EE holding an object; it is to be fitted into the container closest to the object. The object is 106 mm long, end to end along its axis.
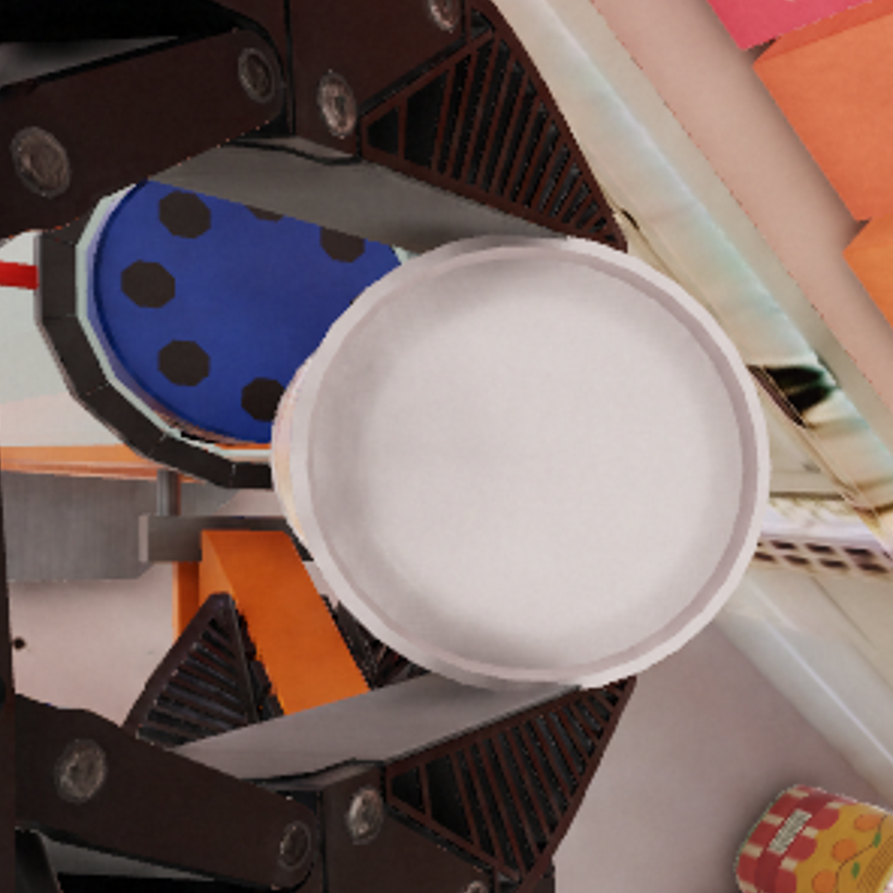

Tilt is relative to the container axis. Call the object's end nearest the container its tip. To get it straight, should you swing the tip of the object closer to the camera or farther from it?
closer
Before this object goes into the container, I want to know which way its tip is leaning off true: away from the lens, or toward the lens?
Away from the lens
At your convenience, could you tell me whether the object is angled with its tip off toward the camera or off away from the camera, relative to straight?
Away
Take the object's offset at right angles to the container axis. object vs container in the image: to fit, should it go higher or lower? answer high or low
high
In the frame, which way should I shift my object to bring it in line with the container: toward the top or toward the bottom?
top
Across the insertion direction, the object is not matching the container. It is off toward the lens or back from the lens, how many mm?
Back from the lens, 16.4 mm.
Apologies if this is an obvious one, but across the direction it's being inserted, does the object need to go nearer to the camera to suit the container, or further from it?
nearer
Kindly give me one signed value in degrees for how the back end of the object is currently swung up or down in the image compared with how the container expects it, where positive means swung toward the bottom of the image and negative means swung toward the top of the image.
-2°
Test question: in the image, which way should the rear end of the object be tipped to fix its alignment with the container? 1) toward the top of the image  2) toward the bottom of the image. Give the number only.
2
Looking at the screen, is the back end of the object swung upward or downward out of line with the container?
upward
